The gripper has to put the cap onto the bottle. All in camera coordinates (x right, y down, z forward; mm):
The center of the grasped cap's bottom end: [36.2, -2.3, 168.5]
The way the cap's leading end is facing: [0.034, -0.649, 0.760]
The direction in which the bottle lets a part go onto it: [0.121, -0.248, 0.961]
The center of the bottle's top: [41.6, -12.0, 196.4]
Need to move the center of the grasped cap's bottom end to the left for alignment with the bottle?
no

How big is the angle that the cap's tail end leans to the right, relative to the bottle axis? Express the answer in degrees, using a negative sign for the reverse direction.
4

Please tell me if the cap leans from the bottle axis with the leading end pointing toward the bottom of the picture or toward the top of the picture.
up

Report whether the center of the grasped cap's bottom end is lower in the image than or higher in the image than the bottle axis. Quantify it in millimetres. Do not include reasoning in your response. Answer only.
lower, 2 mm
